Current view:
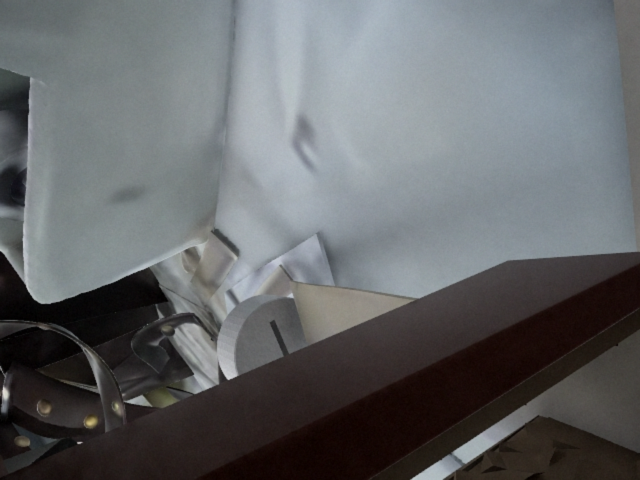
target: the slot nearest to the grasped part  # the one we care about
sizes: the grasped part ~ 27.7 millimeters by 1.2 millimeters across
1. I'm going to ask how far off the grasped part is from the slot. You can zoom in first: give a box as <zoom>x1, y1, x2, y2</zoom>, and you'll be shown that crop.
<zoom>250, 220, 470, 440</zoom>
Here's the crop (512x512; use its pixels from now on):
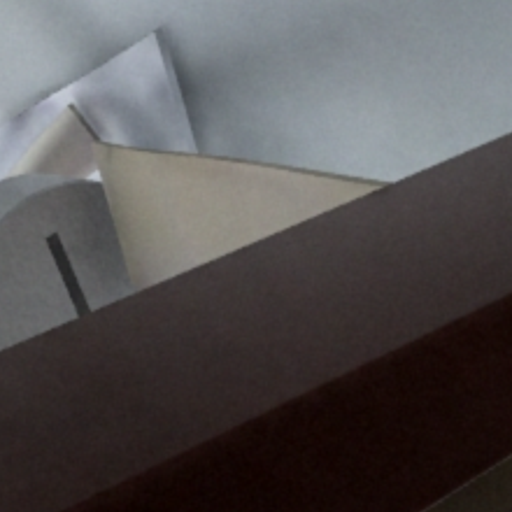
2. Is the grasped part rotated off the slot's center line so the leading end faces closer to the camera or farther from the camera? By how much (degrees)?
Farther, 15.7°
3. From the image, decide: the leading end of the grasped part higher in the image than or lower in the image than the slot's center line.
Higher
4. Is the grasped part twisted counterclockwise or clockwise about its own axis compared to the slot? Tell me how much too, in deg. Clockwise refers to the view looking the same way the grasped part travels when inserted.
Clockwise, 8.5°
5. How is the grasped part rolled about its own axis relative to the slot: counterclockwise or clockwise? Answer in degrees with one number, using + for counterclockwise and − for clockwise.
-8.5
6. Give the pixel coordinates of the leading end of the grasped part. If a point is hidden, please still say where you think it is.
(113, 211)
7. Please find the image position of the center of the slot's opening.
(80, 304)
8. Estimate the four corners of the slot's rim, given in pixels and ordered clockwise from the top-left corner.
(45, 238), (56, 231), (115, 367), (103, 375)
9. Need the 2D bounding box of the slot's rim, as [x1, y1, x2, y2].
[45, 231, 115, 375]
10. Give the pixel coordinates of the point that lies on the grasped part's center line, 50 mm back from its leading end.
(188, 236)
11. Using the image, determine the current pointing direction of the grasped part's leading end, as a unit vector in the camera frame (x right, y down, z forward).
[-0.26, 0.07, 0.96]
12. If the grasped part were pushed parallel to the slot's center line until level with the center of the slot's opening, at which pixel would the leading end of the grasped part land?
(105, 209)
